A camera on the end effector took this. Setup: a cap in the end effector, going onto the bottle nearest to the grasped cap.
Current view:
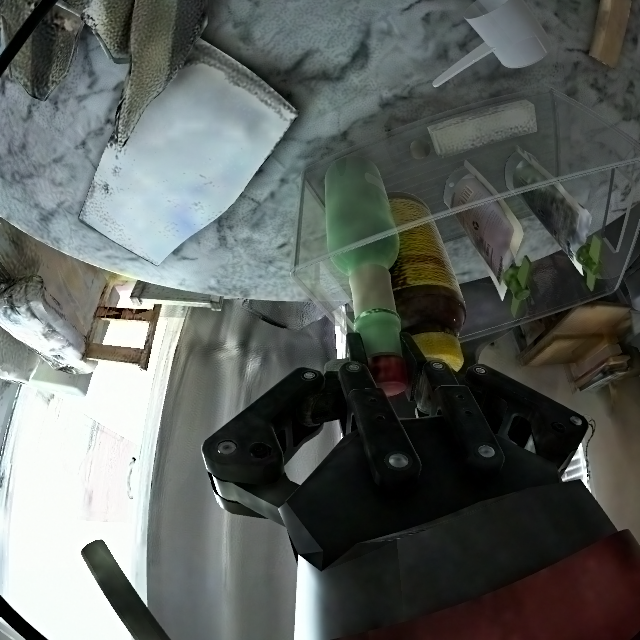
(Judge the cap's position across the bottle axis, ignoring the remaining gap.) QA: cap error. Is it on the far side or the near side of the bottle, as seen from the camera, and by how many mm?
Near side, 2.4 mm

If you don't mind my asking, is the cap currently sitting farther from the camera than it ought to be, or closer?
closer
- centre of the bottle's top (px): (382, 362)
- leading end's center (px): (382, 365)
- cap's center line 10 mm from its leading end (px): (384, 383)

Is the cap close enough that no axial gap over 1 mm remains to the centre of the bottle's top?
no
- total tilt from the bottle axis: 1°
